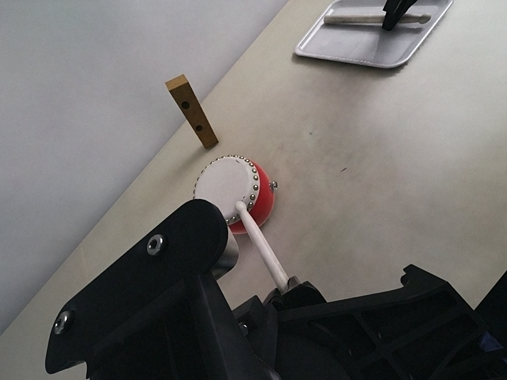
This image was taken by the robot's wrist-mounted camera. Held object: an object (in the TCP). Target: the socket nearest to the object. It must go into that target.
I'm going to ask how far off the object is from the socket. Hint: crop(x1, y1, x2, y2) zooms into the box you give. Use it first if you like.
crop(110, 60, 310, 260)
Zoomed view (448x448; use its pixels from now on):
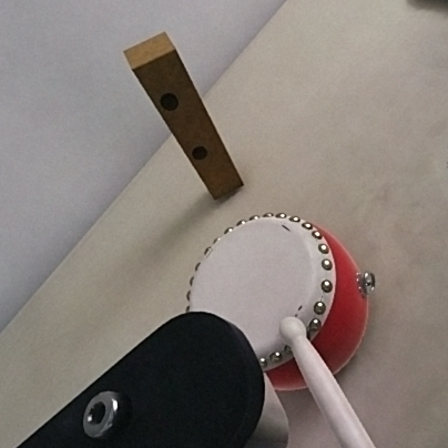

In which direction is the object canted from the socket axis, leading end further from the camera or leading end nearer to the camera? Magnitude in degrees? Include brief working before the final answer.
Leading end at (285, 319)
50 mm back along its center line: (326, 392)
If it were straight, that would be at (325, 394)
The difference has a component of 0.7 px nearer to the camera
At about 0.51 px/mm, that's 0.7 / 0.51 = 1.4 mm
Its rear end leans asin(1.4 / 50) = 2° that way, so its leading end points further from the camera
So: 2 deg further

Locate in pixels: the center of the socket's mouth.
(169, 102)

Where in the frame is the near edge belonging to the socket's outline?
(165, 93)

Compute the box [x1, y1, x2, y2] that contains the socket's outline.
[160, 93, 178, 110]

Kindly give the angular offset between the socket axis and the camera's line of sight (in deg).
28

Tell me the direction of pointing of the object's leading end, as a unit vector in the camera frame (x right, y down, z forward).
[-0.48, -0.72, 0.50]

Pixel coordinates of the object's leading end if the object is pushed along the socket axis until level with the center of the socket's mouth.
(169, 102)
